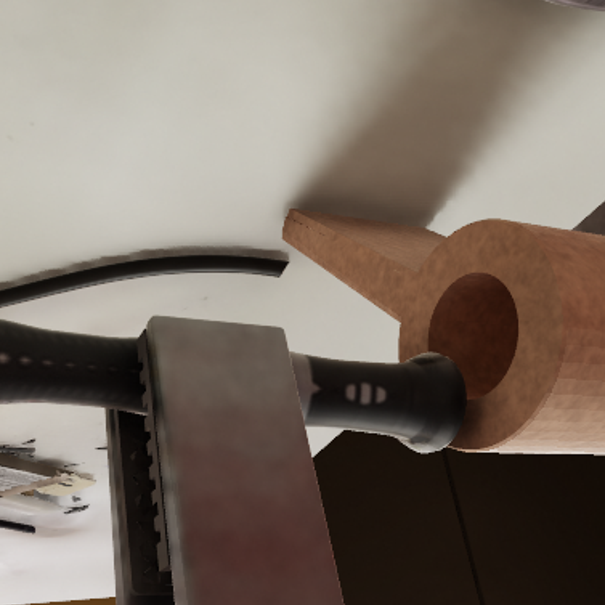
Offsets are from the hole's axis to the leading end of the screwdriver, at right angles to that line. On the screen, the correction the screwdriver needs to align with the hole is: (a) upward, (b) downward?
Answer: (a) upward
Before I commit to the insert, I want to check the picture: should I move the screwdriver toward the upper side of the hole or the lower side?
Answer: Move it toward the upper side in the picture.
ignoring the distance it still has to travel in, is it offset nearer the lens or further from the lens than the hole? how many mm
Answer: further from the lens, 6.4 mm
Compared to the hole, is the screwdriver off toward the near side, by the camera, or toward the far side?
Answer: Toward the far side, 6.4 mm.
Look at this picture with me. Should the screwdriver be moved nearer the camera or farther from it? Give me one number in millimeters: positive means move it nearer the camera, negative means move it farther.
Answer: +6.4 mm
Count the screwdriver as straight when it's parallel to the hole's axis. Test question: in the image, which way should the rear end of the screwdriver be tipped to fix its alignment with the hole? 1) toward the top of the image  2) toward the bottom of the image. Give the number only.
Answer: 2
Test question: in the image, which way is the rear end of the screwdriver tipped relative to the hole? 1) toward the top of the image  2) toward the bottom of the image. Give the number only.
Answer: 1
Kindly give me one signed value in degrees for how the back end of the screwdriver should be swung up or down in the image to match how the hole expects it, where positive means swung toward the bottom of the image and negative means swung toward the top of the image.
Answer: +2.3°
